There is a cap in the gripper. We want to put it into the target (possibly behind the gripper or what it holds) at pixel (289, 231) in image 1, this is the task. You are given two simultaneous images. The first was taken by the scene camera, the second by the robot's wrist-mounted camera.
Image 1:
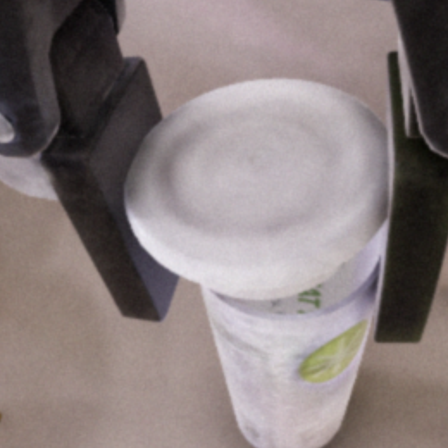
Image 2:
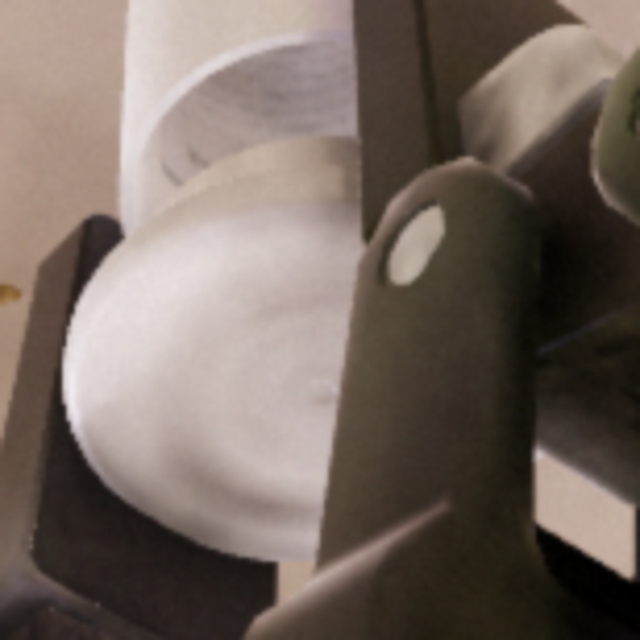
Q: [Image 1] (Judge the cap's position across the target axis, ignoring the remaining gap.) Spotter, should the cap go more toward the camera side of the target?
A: No
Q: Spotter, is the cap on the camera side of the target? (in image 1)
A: Yes
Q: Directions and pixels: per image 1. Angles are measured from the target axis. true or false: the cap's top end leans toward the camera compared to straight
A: false
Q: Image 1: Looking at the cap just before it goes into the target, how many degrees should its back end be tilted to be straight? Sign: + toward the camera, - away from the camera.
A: +3°
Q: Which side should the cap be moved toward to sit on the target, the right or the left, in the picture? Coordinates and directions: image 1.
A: right
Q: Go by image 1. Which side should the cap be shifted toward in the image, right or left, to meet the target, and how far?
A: Right, 3.1 mm
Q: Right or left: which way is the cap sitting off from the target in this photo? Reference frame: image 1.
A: left
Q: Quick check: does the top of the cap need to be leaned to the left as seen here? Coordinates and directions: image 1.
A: No.
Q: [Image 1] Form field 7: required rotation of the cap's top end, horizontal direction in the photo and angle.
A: Right, 3°
